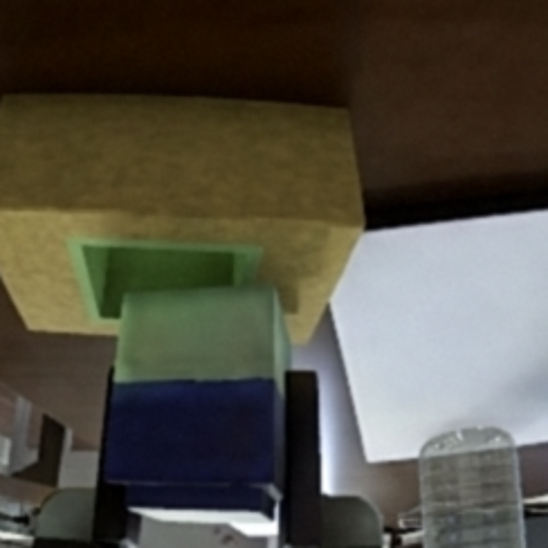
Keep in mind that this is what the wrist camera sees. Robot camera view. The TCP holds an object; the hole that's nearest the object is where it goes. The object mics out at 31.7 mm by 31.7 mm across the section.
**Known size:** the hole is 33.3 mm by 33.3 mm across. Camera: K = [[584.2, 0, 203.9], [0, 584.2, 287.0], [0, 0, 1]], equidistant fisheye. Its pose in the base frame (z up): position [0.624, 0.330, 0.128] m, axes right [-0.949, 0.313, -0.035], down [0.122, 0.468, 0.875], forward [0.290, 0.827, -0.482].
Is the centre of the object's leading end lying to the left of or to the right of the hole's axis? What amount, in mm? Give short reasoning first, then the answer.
Leading end at (213, 320), hole at (164, 289)
Gap along the axis ≈ 5.0 mm
Pushed straight in, it lands at (214, 300)
Its miss has a component of 49.9 px right
Scale that way ≈ 4.43 px/mm
Offset = 49.9 / 4.43 = 11.3 mm
Final answer: Right, 11.3 mm
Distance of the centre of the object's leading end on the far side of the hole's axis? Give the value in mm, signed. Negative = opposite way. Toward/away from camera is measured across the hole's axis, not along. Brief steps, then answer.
Leading end at (213, 320), hole at (164, 289)
Gap along the axis ≈ 5.0 mm
Pushed straight in, it lands at (214, 300)
Its miss has a component of 8.5 px to the far side
Scale that way ≈ 2.08 px/mm
Offset = 8.5 / 2.08 = 4.1 mm
Final answer: 4.1
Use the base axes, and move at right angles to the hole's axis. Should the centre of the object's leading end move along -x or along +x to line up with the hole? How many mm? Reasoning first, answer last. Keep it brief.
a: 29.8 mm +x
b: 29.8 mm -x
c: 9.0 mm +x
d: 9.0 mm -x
Move right ≈ -11.3 mm, along [-0.93, 0.36, 0.00]
Move to the far side ≈ -4.1 mm, along [0.36, 0.93, 0.00]
x: -11.3 × -0.93 + -4.1 × 0.36 = 9.0 mm
Final answer: c
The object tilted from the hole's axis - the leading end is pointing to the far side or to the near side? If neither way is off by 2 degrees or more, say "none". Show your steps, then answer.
Leading end at (213, 320)
30 mm back along its center line: (207, 451)
If it were straight, that would be at (209, 451)
The difference has a component of 0.8 px to the far side
At about 1.08 px/mm, that's 0.8 / 1.08 = 0.7 mm
Its back end leans asin(0.7 / 30) = 1° that way, so its leading end points to the near side
Final answer: none
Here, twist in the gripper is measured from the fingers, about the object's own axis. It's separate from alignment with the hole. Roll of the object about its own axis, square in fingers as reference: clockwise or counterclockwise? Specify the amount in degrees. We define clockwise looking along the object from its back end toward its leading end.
Counterclockwise, 12 degrees
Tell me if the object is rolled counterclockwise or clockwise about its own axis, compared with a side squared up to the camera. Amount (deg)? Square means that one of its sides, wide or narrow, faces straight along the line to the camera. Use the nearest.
Counterclockwise, 14 degrees
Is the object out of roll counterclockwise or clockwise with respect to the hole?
Counterclockwise
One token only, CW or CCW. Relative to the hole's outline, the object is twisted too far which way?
CCW
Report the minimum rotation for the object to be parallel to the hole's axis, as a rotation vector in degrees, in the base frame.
[1, -1, 0]
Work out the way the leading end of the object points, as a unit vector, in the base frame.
[-0.02, -0.02, -1.00]
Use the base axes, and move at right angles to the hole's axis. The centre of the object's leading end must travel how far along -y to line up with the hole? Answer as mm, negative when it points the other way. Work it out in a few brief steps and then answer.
Move right ≈ -11.3 mm, along [-0.93, 0.36, 0.00]
Move to the far side ≈ -4.1 mm, along [0.36, 0.93, 0.00]
y: -11.3 × 0.36 + -4.1 × 0.93 = -7.9 mm
Final answer: 7.9
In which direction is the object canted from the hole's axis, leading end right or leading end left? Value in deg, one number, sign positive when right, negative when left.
1
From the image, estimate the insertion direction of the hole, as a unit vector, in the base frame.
[0.00, 0.00, -1.00]
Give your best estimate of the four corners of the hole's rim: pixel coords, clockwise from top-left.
(80, 245), (247, 253), (233, 324), (99, 317)
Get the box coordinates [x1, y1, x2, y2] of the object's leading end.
[122, 282, 291, 348]
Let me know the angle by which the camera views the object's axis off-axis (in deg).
66 degrees
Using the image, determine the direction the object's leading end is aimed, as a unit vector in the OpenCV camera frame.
[0.05, -0.89, 0.46]
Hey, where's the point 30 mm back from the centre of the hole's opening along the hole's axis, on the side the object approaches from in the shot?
(155, 419)
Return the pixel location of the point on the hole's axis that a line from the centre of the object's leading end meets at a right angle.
(163, 309)
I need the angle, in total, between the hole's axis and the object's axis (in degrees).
2 degrees
